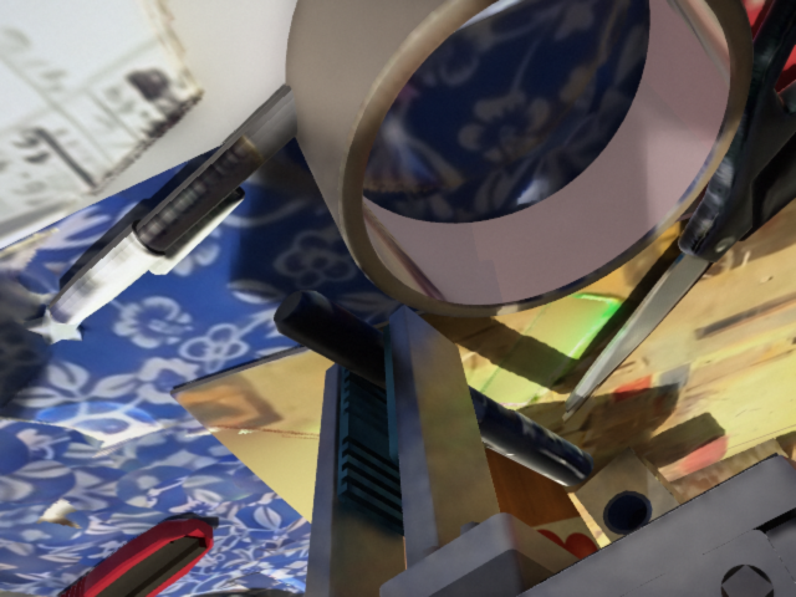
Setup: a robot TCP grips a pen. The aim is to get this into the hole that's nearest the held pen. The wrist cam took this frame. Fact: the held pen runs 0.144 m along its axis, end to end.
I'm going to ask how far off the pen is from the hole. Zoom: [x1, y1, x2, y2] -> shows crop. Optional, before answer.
[410, 307, 700, 597]
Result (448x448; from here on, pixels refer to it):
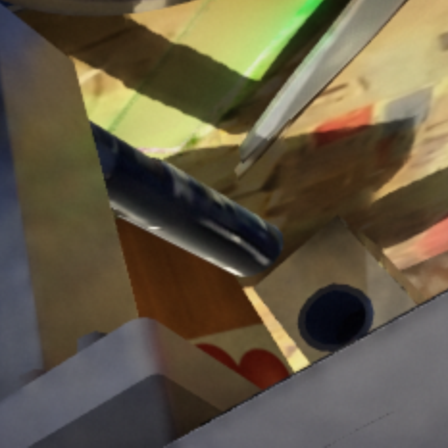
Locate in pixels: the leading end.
[258, 251]
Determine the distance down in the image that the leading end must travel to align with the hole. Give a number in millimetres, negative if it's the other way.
5.8
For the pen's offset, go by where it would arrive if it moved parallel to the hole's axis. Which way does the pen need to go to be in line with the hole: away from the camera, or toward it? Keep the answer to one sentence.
It needs to go away from the camera.
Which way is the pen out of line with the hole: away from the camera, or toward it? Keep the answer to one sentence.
It is out of line toward the camera.
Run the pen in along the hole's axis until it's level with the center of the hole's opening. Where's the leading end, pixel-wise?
[365, 313]
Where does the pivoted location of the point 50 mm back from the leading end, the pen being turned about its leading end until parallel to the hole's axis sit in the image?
[166, 198]
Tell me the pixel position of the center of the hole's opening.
[334, 317]
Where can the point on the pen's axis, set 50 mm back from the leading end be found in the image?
[144, 186]
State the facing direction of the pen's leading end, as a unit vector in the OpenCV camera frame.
[0.67, 0.45, 0.59]
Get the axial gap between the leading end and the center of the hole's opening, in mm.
85.6 mm
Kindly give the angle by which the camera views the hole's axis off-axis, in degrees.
19.8°
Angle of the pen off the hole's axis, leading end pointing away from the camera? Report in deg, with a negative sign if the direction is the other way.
-7.4
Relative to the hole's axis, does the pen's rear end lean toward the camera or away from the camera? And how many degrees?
away, 7.4°
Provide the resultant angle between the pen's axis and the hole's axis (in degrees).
7.4°
